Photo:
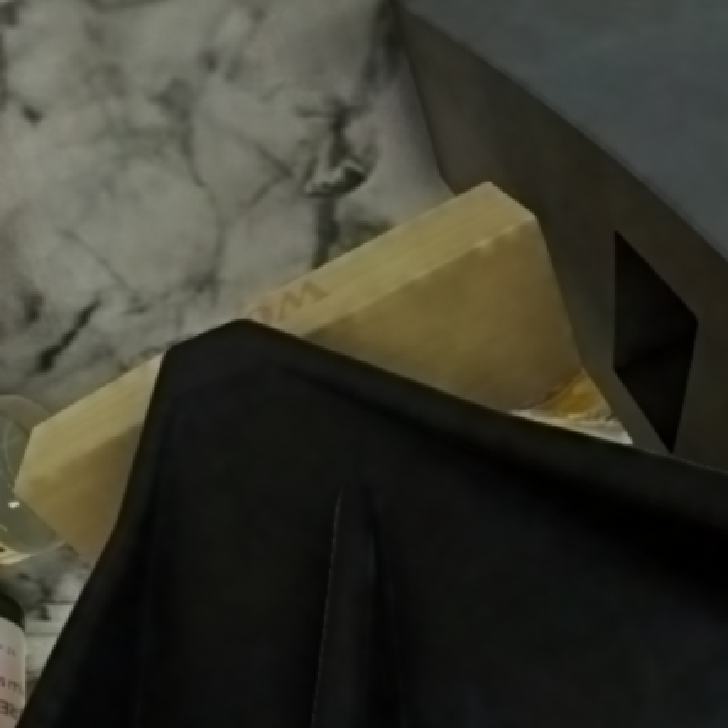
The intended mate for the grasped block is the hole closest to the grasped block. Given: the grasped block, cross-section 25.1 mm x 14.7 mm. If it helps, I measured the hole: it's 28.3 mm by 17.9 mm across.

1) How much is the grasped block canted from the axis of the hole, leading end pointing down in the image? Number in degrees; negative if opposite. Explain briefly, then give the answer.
Leading end at (539, 276)
50 mm back along its center line: (210, 445)
If it were straight, that would be at (192, 419)
The difference has a component of 29.3 px down in the image
At about 7.33 px/mm, that's 29.3 / 7.33 = 4.0 mm
Its back end leans asin(4.0 / 50) = 5° that way, so its leading end points up in the image
=> -5

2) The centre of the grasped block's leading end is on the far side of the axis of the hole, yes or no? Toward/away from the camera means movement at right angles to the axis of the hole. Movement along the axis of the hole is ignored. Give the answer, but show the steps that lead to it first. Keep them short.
Leading end at (539, 276), hole at (648, 349)
Gap along the axis ≈ 10.0 mm
Pushed straight in, it lands at (602, 250)
Its miss has a component of 4.4 px away from the camera
Scale that way ≈ 2.83 px/mm
Offset = 4.4 / 2.83 = 1.6 mm
=> Yes

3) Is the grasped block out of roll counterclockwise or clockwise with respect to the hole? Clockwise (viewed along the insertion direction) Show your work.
Across its leading end, its midline runs from (510, 195) to (561, 346)
Matched to the hole, that would run from (521, 203) to (552, 335)
So it's rolled about 13° counterclockwise
=> Counterclockwise

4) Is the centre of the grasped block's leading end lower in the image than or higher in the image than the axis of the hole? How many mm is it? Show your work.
Leading end at (539, 276), hole at (648, 349)
Gap along the axis ≈ 10.0 mm
Pushed straight in, it lands at (602, 250)
Its miss has a component of 109.3 px up in the image
Scale that way ≈ 7.52 px/mm
Offset = 109.3 / 7.52 = 14.5 mm
=> 14.5 mm higher

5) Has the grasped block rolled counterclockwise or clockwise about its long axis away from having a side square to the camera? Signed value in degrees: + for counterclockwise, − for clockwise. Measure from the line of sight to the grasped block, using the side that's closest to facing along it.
-34

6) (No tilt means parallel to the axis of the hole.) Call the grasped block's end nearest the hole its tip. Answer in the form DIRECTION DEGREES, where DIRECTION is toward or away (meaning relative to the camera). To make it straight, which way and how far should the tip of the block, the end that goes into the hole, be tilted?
away 3

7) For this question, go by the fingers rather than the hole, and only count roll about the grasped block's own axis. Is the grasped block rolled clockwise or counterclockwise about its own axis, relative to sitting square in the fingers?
Counterclockwise

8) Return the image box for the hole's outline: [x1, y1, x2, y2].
[613, 228, 698, 456]

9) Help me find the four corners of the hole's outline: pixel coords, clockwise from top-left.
(614, 228), (698, 319), (671, 456), (613, 370)

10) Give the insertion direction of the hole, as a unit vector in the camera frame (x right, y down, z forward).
[0.92, -0.38, -0.11]

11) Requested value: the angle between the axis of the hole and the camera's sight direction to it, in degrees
67
